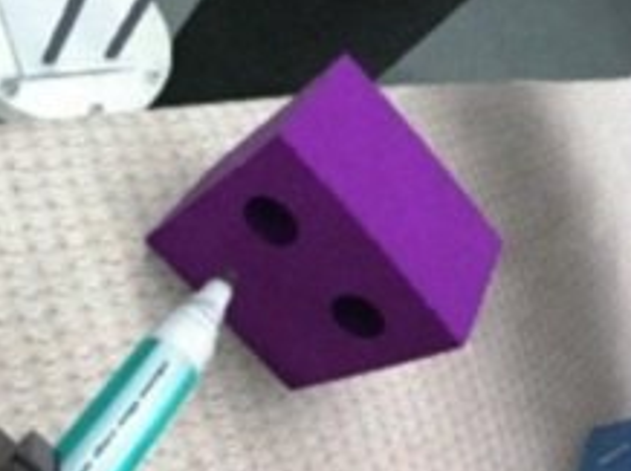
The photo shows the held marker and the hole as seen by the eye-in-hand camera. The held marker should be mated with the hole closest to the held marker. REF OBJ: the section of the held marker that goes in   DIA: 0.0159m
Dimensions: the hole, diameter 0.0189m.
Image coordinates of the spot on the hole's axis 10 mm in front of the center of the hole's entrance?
(254, 243)

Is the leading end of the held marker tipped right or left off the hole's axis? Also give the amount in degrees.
left, 2°

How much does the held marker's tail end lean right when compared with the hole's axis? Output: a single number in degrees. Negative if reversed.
2

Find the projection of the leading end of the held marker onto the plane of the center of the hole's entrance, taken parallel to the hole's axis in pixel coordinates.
(277, 213)

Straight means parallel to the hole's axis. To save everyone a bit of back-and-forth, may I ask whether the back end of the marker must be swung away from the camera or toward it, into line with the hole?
Away

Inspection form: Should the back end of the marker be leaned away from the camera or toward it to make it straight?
The back end should be leaned 10° away from the camera.

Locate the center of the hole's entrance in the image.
(270, 221)

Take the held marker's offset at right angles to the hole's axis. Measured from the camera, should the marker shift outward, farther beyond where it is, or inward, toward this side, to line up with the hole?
Outward

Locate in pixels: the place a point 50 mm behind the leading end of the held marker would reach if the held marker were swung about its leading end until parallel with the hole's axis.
(117, 411)

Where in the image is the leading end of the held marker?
(231, 272)
